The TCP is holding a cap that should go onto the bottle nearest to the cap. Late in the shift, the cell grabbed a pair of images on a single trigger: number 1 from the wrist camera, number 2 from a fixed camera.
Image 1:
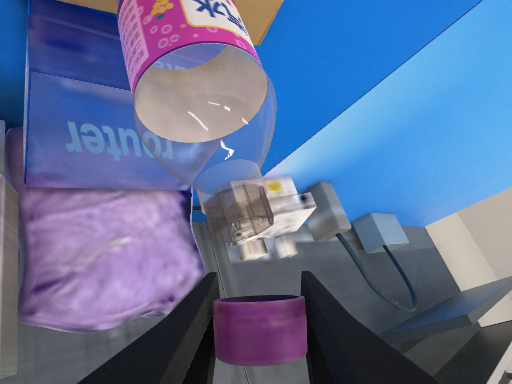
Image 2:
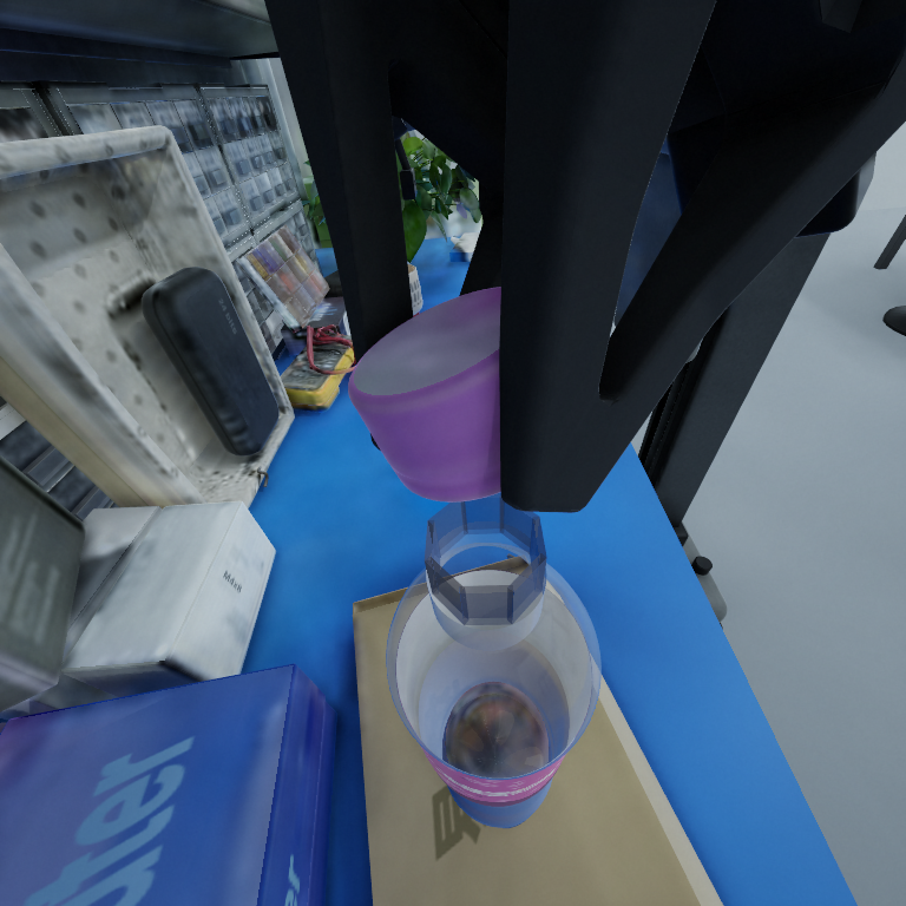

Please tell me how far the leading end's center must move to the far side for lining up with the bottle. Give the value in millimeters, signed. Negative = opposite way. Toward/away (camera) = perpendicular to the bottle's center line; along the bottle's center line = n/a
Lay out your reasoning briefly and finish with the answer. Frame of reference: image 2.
Image 2: leading end at (481, 430), bottle at (483, 537)
Image 1: leading end at (259, 298), bottle at (243, 229)
Let g be the gap along the axis, d the offset away from image 2's camera, and s the offset to the right in image 2
s ≈ 0.4 mm
In image 2 it looks 16.8 mm out along the axis: 0.57 g + 0.82 d = 16.8
In image 1 it looks 22.8 mm out along the axis: 0.95 g - 0.23 d - 0.21 s = 22.8
Solving: g = 24.9 mm, d = 3.2 mm
So: -3.2
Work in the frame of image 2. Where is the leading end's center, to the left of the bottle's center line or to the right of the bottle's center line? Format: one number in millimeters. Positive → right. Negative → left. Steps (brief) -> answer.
Leading end at (481, 430), bottle at (483, 537)
Gap along the axis ≈ 24.8 mm
Pushed straight on, it lands at (485, 524)
Its miss has a component of 2.1 px right
Scale that way ≈ 5.0 px/mm
Offset = 2.1 / 5.0 = 0.4 mm
So: +0.4
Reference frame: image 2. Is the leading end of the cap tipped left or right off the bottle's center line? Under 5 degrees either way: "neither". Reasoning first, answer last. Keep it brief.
Leading end at (481, 430)
10 mm back along its center line: (457, 379)
If it were straight, that would be at (479, 376)
The difference has a component of 21.7 px left
At about 6.94 px/mm, that's 21.7 / 6.94 = 3.1 mm
Its tail end leans asin(3.1 / 10) = 18° that way, so its leading end points right
So: right
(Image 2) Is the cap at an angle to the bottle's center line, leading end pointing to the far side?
no
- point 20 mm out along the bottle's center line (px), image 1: (260, 283)
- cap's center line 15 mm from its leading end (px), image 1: (261, 347)
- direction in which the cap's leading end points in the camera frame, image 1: [-0.04, -0.97, 0.24]
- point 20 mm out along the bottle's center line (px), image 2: (480, 466)
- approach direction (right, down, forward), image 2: [0.08, 0.73, 0.68]
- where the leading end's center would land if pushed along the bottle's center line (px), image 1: (238, 229)
